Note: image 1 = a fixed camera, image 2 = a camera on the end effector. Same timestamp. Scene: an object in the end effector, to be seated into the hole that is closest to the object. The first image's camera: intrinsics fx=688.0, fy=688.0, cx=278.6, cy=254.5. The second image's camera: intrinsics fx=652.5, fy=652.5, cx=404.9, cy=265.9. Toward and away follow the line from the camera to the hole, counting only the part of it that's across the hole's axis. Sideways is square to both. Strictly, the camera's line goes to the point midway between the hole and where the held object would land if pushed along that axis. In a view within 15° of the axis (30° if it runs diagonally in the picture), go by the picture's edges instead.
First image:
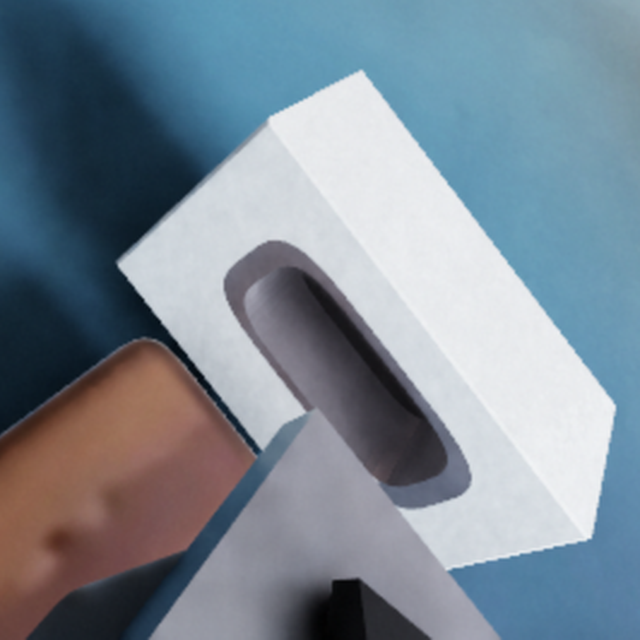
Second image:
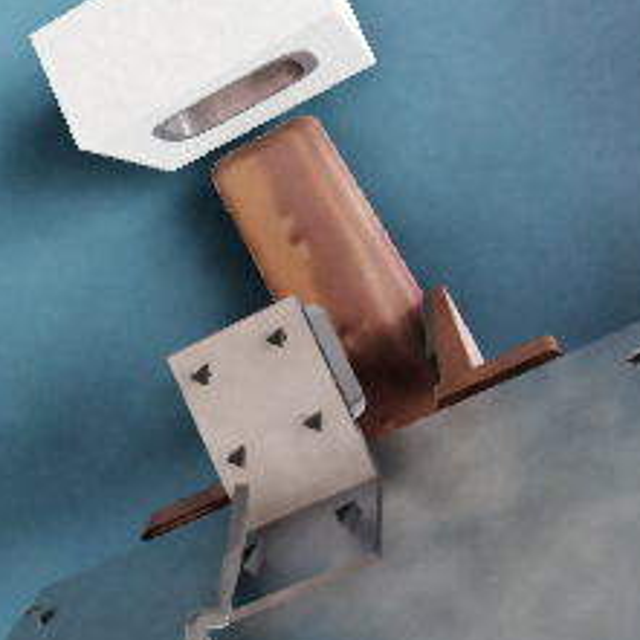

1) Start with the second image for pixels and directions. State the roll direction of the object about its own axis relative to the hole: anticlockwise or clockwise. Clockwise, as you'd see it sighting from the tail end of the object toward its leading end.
clockwise
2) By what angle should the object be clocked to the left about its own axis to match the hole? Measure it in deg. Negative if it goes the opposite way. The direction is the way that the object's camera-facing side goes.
+2
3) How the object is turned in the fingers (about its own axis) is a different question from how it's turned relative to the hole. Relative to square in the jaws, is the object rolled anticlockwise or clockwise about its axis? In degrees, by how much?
2° clockwise
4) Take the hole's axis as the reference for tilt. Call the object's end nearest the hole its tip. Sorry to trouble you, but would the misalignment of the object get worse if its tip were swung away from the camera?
No
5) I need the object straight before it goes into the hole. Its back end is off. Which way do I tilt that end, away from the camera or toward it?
Toward the camera.
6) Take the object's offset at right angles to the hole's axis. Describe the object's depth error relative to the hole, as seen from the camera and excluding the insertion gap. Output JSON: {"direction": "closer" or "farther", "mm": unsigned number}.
{"direction": "farther", "mm": 25}
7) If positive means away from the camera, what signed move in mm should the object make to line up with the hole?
-25 mm
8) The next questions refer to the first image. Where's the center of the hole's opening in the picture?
(342, 380)
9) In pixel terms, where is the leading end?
(209, 413)
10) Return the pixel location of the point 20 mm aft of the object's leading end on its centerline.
(120, 502)
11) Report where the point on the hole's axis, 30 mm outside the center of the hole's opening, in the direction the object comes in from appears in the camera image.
(232, 526)
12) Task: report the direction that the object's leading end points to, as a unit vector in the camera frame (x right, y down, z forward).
[0.59, -0.51, 0.62]
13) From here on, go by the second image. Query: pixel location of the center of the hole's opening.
(236, 98)
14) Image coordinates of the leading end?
(259, 137)
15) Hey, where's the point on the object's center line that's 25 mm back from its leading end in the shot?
(300, 212)
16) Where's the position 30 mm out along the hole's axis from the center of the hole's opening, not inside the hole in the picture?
(283, 204)
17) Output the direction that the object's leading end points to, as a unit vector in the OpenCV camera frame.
[-0.47, -0.87, -0.15]
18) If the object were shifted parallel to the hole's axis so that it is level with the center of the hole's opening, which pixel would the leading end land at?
(254, 128)
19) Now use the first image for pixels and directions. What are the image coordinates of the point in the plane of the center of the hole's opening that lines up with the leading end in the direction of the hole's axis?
(220, 402)
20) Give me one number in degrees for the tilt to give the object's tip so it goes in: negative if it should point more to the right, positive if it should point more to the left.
+2°
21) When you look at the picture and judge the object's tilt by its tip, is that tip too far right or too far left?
The tip is too far right.
